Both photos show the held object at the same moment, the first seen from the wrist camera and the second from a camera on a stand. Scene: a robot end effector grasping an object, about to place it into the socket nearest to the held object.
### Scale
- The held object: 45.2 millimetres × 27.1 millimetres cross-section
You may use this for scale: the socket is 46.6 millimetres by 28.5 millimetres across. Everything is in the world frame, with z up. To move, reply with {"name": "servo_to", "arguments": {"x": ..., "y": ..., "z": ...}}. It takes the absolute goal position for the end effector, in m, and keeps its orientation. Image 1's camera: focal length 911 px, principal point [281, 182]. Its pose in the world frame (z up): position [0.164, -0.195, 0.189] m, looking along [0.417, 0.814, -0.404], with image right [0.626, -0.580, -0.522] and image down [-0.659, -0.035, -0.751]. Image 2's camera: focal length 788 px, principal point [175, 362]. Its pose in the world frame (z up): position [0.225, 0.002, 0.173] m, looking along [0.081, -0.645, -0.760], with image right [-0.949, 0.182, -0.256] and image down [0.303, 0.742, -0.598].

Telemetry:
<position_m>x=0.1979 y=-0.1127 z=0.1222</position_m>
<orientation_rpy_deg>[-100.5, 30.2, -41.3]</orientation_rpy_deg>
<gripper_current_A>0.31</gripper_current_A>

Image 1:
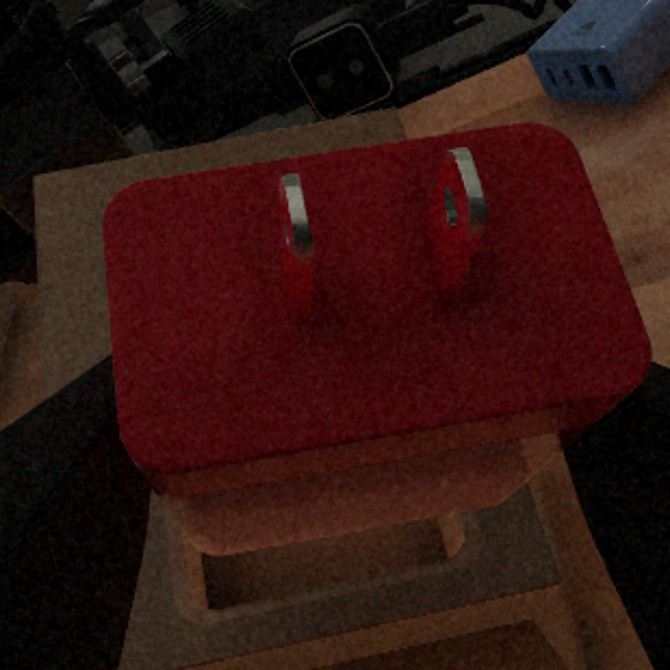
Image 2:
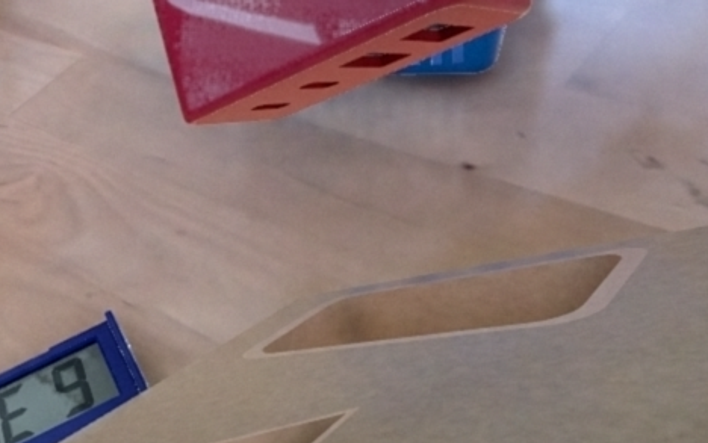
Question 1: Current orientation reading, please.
[-100.5, 30.2, -41.3]
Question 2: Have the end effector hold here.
{"name": "servo_to", "arguments": {"x": 0.1979, "y": -0.1127, "z": 0.1222}}
